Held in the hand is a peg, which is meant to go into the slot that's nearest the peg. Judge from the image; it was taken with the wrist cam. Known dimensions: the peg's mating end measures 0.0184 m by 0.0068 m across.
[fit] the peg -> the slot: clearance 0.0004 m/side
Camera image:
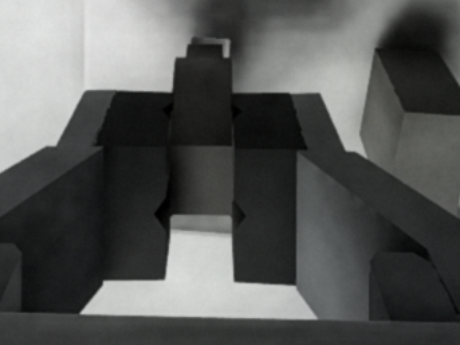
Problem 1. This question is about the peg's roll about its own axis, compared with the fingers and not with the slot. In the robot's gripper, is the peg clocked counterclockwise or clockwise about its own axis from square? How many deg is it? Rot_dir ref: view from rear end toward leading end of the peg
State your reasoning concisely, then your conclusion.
Across its leading end, its midline runs from [187, 91] to [222, 92]
Square in the fingers, that would run from [187, 91] to [222, 92]
So it's rolled about 0°
=> 0°
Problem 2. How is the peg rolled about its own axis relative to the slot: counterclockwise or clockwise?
counterclockwise
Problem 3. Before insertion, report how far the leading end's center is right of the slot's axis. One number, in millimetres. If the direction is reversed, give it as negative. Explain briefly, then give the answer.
Leading end at [205, 91], slot at [207, 80]
Gap along the axis ≈ 3.4 mm
Pushed straight in, it lands at [205, 79]
Its miss has a component of 2.0 px left
Scale that way ≈ 4.99 px/mm
Offset = 2.0 / 4.99 = 0.4 mm
=> -0.4
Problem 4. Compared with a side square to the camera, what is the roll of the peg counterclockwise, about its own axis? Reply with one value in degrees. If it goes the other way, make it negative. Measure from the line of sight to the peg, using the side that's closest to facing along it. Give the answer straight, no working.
3
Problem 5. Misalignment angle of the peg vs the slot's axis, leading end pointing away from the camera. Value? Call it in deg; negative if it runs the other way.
16
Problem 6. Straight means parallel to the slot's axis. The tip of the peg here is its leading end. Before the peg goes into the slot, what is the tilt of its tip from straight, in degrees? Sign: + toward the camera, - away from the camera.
-16°
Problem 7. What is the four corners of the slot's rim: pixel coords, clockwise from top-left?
[191, 37], [230, 39], [222, 121], [186, 118]
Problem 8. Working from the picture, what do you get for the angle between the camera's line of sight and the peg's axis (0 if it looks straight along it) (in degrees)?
26
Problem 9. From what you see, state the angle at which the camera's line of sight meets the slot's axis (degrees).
41
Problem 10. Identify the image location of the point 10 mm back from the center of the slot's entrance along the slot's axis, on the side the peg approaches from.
[206, 120]
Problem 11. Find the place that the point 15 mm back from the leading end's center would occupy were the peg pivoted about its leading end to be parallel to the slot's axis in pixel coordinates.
[203, 160]
